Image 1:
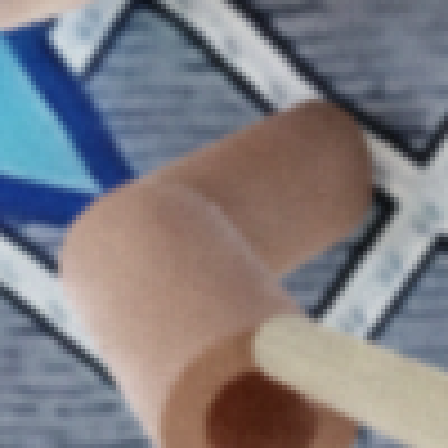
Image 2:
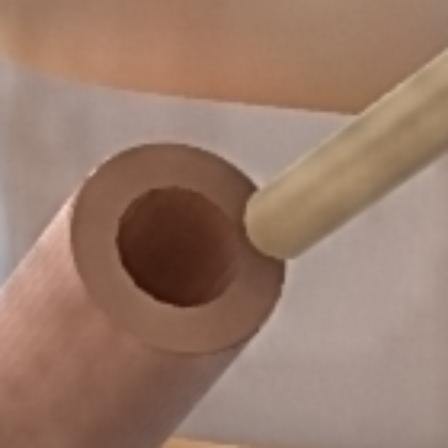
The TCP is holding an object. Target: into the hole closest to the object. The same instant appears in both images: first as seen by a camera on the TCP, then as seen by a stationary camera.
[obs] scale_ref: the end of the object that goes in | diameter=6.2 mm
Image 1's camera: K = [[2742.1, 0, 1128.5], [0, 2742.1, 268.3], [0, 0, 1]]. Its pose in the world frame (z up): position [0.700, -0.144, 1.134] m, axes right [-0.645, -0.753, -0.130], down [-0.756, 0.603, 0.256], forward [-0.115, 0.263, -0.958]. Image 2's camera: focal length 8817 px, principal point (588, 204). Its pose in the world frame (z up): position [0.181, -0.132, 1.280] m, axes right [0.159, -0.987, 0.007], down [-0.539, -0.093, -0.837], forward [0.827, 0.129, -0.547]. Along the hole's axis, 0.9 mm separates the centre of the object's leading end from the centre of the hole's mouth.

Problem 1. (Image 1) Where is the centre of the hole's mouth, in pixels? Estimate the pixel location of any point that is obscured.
(262, 421)
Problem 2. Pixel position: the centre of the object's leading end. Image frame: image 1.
(282, 345)
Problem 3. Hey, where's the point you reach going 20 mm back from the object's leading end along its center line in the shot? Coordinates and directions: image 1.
(367, 383)
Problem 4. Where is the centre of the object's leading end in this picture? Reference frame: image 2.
(272, 228)
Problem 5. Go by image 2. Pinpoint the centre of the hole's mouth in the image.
(178, 246)
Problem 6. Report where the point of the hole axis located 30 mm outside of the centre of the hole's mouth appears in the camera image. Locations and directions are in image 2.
(308, 85)
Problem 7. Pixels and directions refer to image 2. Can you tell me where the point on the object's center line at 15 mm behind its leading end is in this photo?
(372, 156)
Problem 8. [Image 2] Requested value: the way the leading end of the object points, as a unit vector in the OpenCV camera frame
[-0.51, 0.35, 0.79]
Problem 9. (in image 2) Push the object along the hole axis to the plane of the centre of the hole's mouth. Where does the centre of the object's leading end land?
(268, 232)
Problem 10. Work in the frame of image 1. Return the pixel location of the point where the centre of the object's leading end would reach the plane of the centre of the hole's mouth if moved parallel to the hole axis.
(280, 341)
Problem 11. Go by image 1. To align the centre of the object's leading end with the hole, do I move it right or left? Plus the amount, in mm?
2.2 mm left
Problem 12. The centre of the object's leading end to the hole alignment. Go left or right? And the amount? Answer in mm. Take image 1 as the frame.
2.2 mm left
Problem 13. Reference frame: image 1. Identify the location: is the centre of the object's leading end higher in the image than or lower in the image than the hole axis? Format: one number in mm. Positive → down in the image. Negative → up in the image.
-6.9
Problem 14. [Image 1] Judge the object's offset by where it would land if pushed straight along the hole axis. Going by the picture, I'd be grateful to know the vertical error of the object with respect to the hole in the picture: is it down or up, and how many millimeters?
Up, 6.9 mm
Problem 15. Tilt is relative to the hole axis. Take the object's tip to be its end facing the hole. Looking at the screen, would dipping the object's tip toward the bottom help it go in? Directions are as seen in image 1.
No
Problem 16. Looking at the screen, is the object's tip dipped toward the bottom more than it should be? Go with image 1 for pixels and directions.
Yes
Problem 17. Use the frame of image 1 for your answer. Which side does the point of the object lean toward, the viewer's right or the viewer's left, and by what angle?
The viewer's left, 6.2°
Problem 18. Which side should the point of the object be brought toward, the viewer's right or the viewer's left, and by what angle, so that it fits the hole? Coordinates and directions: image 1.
The viewer's right, 6.2°
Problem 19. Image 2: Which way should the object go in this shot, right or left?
It should go left.
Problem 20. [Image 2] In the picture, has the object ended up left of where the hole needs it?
No
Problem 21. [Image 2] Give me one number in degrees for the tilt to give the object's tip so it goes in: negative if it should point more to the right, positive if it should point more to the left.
-10.6°
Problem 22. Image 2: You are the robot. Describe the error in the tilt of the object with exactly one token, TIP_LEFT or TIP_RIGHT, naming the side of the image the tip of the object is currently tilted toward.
TIP_LEFT
